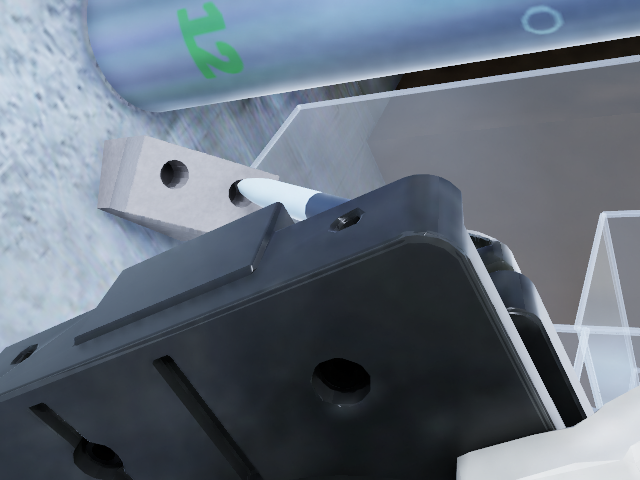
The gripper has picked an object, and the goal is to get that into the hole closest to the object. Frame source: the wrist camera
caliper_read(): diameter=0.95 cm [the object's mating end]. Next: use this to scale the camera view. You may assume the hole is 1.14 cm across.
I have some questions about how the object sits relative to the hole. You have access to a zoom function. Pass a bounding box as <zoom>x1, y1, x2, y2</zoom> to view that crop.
<zoom>190, 140, 290, 240</zoom>
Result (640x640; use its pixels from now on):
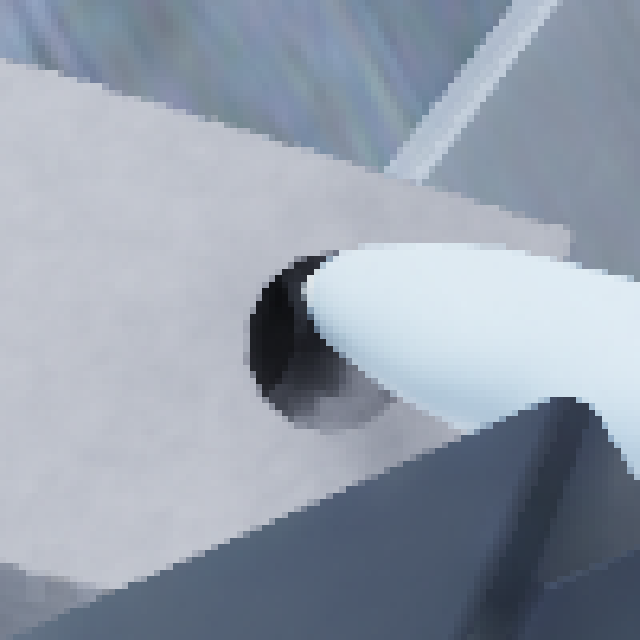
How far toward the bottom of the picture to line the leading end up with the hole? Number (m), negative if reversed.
0.0032
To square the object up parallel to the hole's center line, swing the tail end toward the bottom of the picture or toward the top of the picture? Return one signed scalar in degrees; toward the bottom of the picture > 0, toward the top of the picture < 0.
-4
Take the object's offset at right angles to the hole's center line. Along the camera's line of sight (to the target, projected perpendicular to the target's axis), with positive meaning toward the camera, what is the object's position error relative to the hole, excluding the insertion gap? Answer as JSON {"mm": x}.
{"mm": 3.7}
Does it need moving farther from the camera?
Yes.
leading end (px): (323,290)
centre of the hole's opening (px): (331,342)
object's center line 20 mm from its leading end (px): (439,324)
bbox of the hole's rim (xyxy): [247, 252, 413, 433]
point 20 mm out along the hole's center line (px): (452,357)
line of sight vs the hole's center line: 21 degrees
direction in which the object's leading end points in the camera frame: [-0.43, -0.17, 0.89]
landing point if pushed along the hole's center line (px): (281,286)
